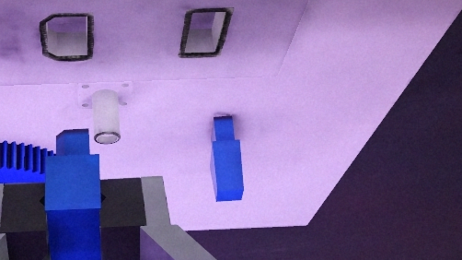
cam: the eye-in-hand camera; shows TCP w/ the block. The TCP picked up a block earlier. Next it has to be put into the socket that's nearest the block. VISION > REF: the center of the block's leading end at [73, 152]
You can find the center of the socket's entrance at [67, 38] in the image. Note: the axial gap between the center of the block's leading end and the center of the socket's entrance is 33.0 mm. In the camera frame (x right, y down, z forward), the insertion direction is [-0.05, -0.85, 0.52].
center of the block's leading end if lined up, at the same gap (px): [70, 152]
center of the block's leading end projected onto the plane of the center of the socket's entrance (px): [69, 38]
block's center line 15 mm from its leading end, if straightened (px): [75, 211]
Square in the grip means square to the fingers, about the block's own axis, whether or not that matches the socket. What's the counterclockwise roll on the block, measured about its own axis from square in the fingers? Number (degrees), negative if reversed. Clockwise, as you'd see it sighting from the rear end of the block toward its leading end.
-1
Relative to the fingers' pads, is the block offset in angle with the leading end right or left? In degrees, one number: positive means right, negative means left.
0
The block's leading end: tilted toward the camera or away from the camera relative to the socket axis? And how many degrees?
away, 18°
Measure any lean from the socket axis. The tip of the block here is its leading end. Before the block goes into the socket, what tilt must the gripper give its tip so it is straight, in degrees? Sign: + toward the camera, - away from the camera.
+18°
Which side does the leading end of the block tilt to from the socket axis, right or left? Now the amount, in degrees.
0°
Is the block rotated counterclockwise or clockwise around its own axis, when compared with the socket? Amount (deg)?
counterclockwise, 1°
